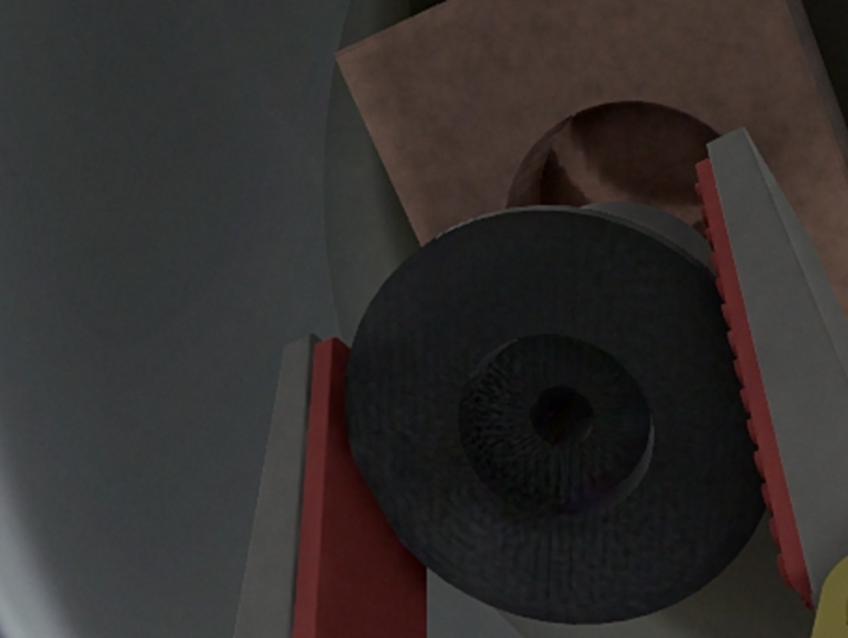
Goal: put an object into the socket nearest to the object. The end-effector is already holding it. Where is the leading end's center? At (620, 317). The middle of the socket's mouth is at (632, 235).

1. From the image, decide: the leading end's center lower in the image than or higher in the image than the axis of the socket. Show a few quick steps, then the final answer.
Leading end at (620, 317), socket at (632, 235)
Gap along the axis ≈ 13.0 mm
Pushed straight in, it lands at (634, 293)
Its miss has a component of 58.0 px down in the image
Scale that way ≈ 5.95 px/mm
Offset = 58.0 / 5.95 = 9.7 mm
Answer: Lower
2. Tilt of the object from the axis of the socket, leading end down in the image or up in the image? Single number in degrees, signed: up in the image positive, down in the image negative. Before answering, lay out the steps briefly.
Leading end at (620, 317)
30 mm back along its center line: (579, 386)
If it were straight, that would be at (578, 386)
The difference has a component of 0.6 px up in the image
At about 7.13 px/mm, that's 0.6 / 7.13 = 0.1 mm
Its tail end leans asin(0.1 / 30) = 0° that way
Answer: 0
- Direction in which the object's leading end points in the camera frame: [0.21, -0.33, 0.92]
